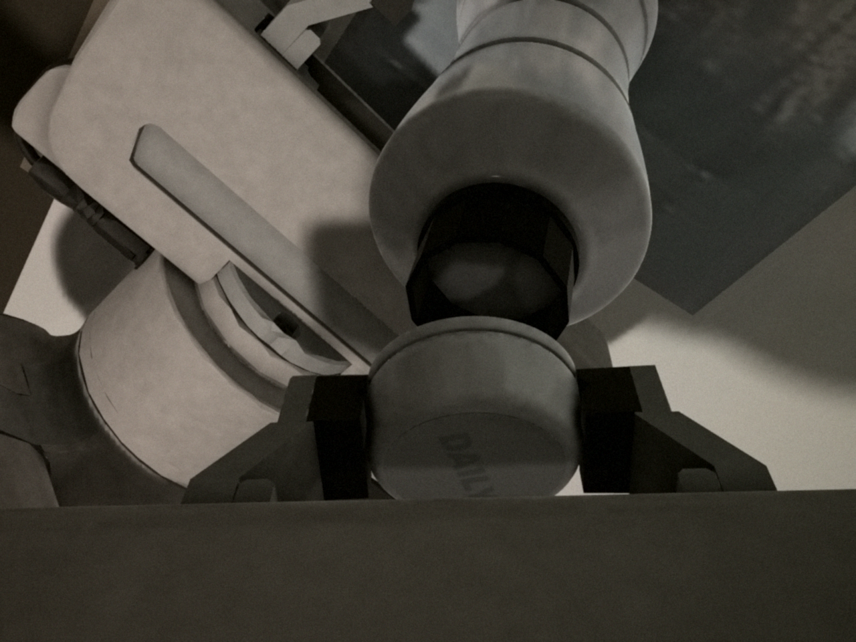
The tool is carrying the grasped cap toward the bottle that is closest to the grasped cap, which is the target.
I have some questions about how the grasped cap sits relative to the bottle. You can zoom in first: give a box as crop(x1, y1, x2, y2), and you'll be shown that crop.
crop(320, 140, 710, 530)
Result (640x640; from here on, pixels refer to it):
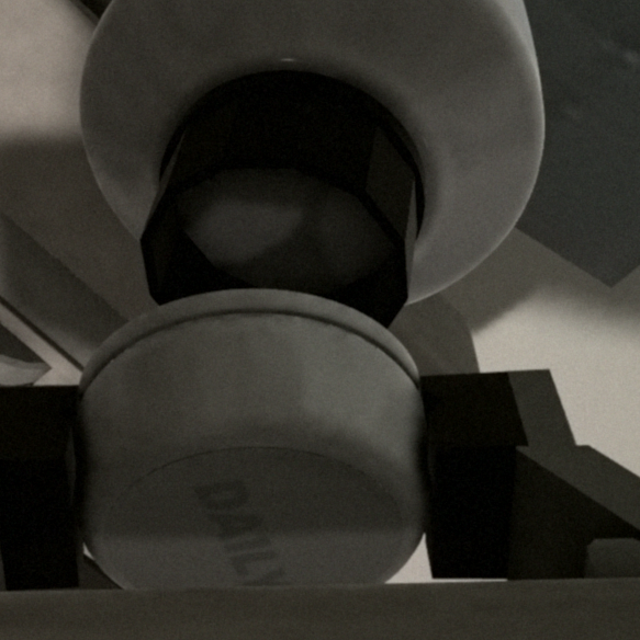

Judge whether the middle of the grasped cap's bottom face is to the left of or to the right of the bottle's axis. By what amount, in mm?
0.8 mm right

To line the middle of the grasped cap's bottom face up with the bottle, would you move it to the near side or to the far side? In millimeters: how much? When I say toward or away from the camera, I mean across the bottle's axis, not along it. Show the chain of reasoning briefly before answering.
Leading end at (248, 403), bottle at (273, 269)
Gap along the axis ≈ 22.2 mm
Pushed straight on, it lands at (275, 286)
Its miss has a component of 15.8 px to the far side
Scale that way ≈ 6.12 px/mm
Offset = 15.8 / 6.12 = 2.6 mm
Answer: 2.6 mm to the near side

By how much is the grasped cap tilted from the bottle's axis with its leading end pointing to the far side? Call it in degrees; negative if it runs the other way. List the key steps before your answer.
Leading end at (248, 403)
10 mm back along its center line: (251, 472)
If it were straight, that would be at (234, 463)
The difference has a component of 6.7 px to the far side
At about 6.22 px/mm, that's 6.7 / 6.22 = 1.1 mm
Its rear end leans asin(1.1 / 10) = 6° that way, so its leading end points to the near side
Answer: -6

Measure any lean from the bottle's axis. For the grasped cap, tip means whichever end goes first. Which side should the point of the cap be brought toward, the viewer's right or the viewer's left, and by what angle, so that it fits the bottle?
The viewer's right, 12°

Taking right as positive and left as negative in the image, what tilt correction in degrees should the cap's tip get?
12°

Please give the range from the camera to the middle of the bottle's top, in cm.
19.8 cm

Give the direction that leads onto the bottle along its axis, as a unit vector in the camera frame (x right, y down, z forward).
[0.19, -0.62, 0.76]
